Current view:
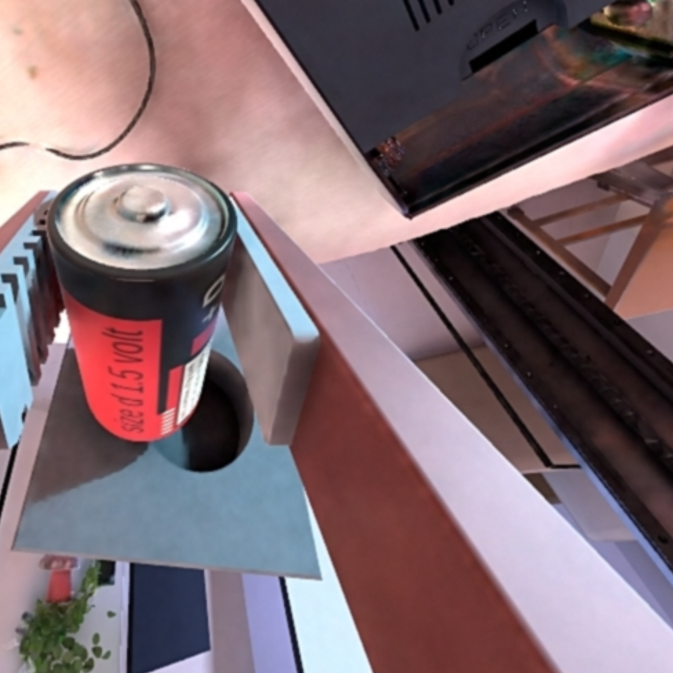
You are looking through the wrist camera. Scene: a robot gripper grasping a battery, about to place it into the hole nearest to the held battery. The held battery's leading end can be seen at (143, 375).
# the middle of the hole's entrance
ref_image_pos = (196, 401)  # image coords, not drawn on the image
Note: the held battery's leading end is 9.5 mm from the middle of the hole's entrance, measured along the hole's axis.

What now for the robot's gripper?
Swing the battery's rear end 6° to the near side, pivoting on its leading end. Shift the battery 15.3 mm right and 1.5 mm to the near side. Then slide it straight in.
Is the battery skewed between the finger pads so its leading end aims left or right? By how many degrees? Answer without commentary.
0°
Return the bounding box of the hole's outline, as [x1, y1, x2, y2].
[140, 345, 253, 472]
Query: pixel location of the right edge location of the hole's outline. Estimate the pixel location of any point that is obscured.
(254, 409)
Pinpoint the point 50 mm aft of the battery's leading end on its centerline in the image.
(142, 239)
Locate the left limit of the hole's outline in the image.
(140, 392)
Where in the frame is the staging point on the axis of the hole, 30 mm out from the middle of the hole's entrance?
(208, 356)
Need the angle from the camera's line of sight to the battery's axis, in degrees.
26°
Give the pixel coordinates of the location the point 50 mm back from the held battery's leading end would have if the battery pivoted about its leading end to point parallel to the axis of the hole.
(137, 261)
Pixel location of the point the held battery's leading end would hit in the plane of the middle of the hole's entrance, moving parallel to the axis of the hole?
(144, 387)
